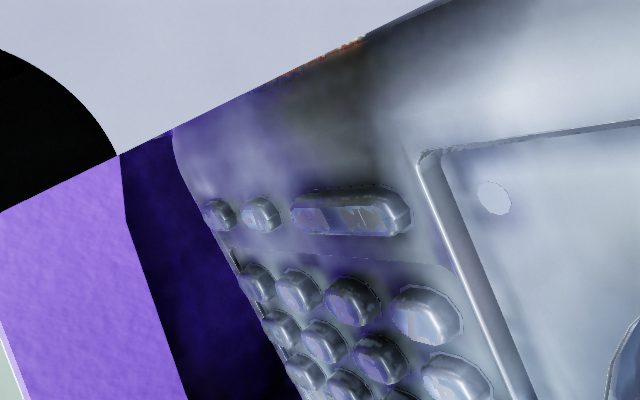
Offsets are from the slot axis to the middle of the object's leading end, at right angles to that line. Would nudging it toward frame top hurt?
Yes
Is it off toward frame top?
Yes
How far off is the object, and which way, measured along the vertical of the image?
7.4 mm toward the top
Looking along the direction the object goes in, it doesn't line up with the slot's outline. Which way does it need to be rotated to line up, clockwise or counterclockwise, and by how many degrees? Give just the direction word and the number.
clockwise 11
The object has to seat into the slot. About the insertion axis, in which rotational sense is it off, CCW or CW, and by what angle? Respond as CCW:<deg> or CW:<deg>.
CCW:11
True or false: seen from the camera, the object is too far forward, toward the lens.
False
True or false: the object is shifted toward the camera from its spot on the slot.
False
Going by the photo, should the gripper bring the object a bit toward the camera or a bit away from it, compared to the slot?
A bit toward the camera, 4.0 mm.
